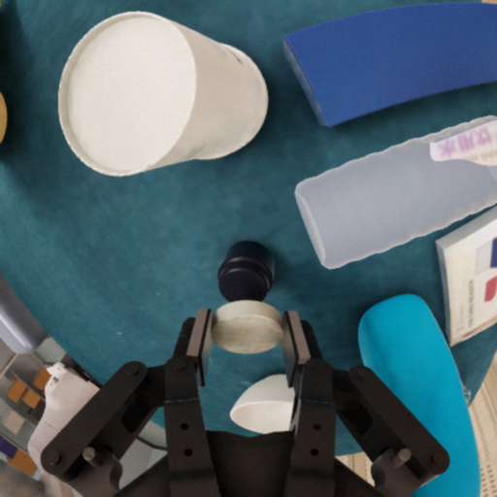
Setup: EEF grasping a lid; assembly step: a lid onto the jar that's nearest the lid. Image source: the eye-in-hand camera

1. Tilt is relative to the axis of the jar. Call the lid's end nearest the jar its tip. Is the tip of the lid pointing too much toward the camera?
Yes
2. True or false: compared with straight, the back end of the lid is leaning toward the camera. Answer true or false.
false
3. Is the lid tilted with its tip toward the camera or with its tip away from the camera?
It's tilted 6° with its tip toward the camera.
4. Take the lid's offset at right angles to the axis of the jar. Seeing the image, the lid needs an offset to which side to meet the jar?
The left
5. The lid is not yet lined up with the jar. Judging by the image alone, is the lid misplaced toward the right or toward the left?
Toward the right
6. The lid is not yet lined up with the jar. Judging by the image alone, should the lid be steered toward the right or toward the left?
Toward the left
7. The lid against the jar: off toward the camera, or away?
toward the camera
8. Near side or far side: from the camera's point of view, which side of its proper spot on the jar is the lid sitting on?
Near side
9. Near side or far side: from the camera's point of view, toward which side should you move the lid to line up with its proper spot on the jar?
Far side
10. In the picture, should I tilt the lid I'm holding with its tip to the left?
No
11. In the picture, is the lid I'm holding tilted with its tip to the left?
Yes
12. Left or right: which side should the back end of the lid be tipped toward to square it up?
Left
